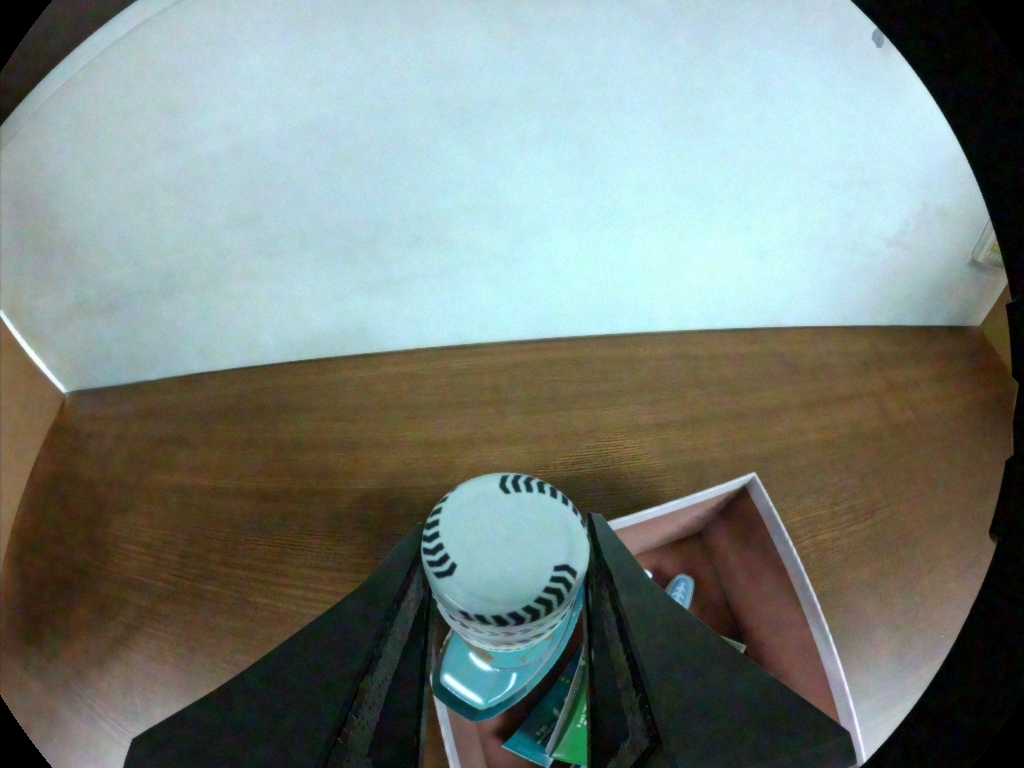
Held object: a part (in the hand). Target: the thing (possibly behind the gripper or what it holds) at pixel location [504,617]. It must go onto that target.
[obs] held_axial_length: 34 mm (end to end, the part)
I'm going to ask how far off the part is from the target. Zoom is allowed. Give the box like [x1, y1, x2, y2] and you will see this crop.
[360, 470, 610, 720]
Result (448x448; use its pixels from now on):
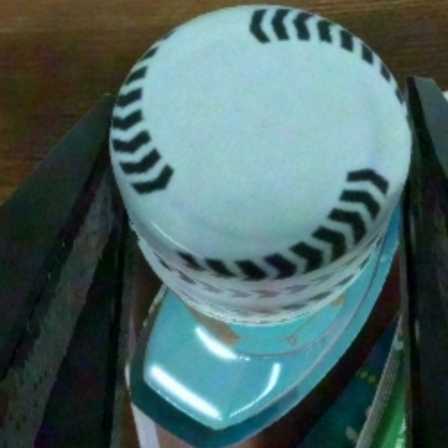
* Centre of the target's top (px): [258, 264]
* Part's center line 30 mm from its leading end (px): [260, 140]
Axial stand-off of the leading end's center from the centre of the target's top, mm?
Hard to tell from nearly end-on: roughly 3 to 15 mm. A look from the side would settle it.
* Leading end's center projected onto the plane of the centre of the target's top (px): [259, 222]
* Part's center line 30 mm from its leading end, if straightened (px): [239, 166]
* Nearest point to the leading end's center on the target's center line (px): [256, 259]
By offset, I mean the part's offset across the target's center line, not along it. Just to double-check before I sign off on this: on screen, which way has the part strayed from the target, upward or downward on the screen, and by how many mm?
Upward, 6.4 mm
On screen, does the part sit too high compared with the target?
Yes
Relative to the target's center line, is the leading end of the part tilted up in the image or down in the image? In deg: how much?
Down, 6°
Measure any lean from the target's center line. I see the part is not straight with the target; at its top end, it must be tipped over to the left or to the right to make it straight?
It must be tipped to the left.
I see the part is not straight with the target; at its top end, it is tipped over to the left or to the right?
It is tipped to the right.
